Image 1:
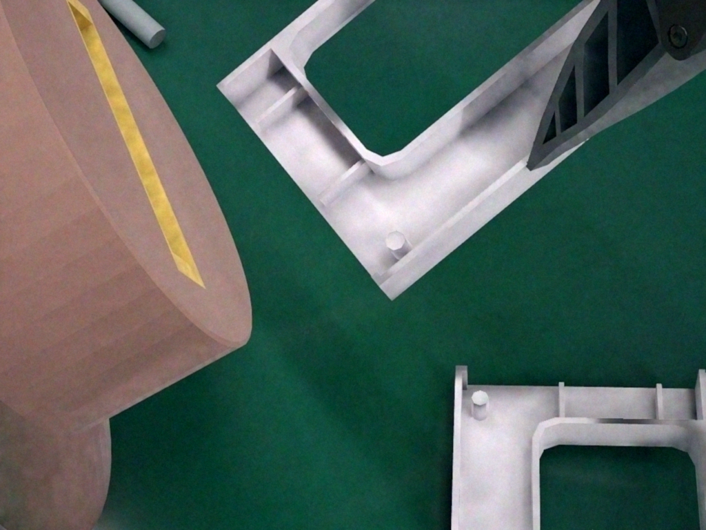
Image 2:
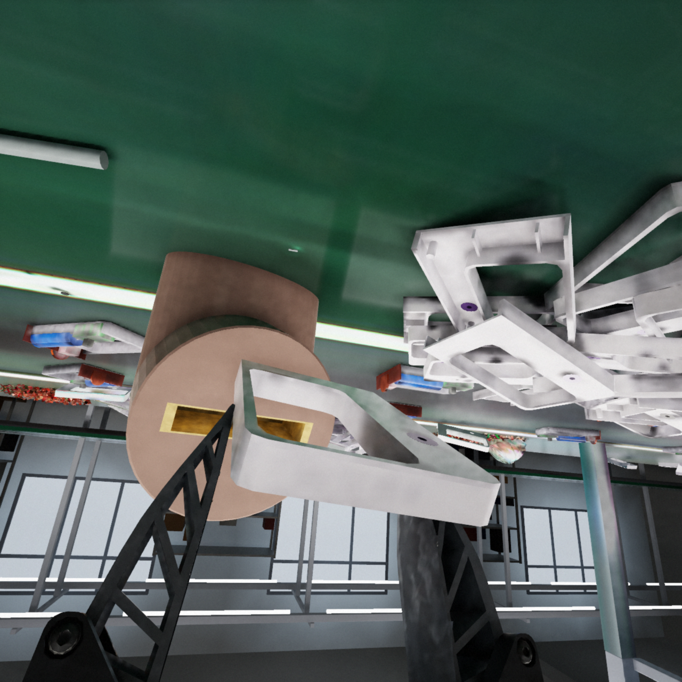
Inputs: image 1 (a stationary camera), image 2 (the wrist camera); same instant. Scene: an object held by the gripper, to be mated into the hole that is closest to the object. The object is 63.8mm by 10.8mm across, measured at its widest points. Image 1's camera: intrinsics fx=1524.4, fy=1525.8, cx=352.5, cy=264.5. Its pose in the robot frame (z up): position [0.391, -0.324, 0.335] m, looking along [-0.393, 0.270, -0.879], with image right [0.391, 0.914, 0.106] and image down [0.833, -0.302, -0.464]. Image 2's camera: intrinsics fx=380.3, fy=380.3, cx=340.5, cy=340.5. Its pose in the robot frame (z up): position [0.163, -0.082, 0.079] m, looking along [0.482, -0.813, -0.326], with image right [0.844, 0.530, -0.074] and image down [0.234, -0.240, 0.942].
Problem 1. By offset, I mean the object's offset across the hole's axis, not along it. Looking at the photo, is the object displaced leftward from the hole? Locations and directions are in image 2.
No

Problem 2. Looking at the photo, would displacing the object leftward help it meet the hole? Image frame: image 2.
Yes

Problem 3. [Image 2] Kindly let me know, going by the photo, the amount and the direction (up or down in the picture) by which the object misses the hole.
Up, 23.6 mm

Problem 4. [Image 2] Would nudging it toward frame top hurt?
Yes

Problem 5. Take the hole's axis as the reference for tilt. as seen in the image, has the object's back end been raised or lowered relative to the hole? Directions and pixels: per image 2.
it's been raised.

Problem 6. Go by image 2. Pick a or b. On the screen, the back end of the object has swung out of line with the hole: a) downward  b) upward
b

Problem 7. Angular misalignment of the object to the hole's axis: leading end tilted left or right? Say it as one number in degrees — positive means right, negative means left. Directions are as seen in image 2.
11

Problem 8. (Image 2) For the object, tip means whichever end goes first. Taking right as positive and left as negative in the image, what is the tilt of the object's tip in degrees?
11°
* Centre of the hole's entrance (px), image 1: (130, 131)
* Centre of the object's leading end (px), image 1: (301, 190)
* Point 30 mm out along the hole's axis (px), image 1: (253, 61)
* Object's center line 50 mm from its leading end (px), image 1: (475, 46)
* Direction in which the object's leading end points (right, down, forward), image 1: [-0.77, 0.64, 0.02]
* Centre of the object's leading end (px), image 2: (307, 387)
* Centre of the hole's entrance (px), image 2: (243, 426)
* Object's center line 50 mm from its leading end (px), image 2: (333, 421)
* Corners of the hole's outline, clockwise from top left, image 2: (177, 405), (305, 423), (299, 444), (170, 430)
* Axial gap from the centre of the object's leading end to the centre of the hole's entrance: 22.9 mm
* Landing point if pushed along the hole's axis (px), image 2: (291, 374)
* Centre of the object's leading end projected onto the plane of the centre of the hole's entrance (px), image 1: (213, 239)

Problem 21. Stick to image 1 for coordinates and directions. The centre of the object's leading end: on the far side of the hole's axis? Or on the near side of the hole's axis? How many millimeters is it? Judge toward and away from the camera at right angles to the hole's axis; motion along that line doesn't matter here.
Far side, 18.9 mm

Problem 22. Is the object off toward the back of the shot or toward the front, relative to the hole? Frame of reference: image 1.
Toward the back

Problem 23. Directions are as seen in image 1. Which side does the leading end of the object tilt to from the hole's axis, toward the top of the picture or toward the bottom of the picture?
Down

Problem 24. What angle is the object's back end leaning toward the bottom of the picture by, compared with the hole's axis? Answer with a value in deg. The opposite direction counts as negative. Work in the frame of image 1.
-10
